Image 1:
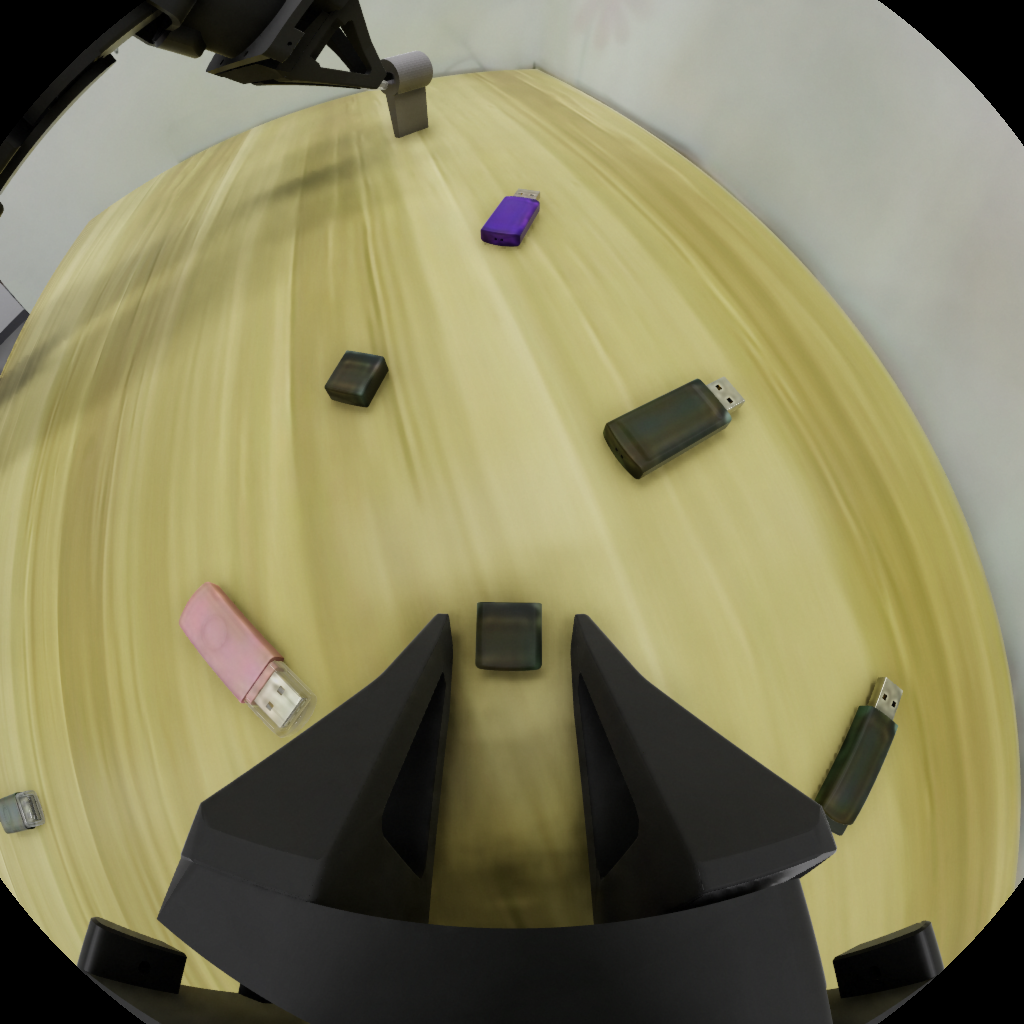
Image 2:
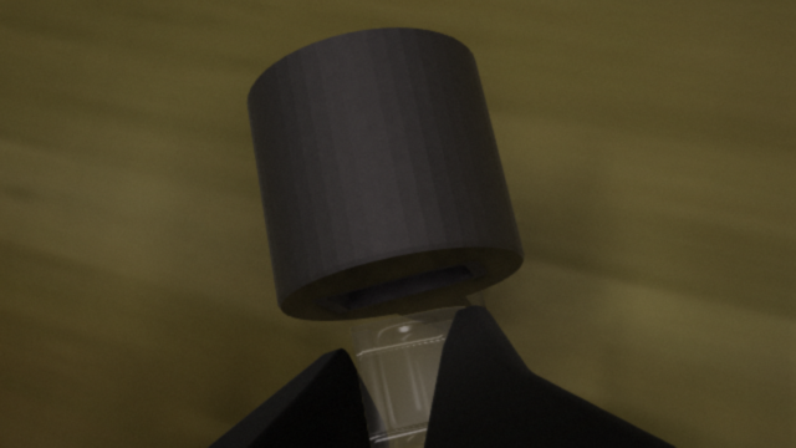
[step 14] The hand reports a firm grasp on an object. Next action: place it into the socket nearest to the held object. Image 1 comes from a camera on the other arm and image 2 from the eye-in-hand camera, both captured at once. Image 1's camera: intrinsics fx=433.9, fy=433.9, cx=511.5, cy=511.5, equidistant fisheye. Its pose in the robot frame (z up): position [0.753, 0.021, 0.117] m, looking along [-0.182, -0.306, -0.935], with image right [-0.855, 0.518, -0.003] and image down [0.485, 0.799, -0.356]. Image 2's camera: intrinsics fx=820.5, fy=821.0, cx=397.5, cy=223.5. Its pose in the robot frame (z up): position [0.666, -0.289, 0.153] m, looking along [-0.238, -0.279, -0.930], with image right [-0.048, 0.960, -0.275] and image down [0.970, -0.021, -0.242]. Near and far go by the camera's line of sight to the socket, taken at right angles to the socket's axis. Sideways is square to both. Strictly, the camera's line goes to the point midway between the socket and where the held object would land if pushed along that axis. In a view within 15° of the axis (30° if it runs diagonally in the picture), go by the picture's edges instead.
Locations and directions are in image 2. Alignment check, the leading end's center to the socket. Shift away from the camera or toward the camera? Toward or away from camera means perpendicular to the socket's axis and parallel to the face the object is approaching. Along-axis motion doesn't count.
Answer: Toward

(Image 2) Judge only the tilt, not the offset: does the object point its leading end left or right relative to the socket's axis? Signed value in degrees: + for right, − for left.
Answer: -1

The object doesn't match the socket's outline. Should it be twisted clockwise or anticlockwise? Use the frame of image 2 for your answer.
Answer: anticlockwise

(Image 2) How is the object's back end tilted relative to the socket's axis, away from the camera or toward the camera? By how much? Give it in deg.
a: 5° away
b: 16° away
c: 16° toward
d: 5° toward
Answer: c

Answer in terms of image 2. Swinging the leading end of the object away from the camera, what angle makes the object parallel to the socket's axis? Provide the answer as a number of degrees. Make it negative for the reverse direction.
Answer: -16

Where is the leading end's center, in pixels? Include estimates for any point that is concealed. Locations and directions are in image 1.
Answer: (382, 83)

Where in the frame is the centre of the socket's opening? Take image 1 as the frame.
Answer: (386, 77)

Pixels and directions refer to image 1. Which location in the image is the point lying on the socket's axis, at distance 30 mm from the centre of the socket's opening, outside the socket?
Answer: (349, 89)

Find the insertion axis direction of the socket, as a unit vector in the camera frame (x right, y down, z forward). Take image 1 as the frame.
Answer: [0.70, -0.67, 0.25]

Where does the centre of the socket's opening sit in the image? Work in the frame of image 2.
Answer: (402, 287)

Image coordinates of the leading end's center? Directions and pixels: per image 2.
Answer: (409, 323)

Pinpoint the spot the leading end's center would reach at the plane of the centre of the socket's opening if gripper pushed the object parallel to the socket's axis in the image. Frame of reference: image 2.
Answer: (404, 294)

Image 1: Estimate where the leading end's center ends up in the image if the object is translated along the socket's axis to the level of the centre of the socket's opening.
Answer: (386, 81)

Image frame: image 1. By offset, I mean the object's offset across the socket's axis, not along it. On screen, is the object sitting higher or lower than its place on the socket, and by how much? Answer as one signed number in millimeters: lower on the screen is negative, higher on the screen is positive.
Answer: -3 mm
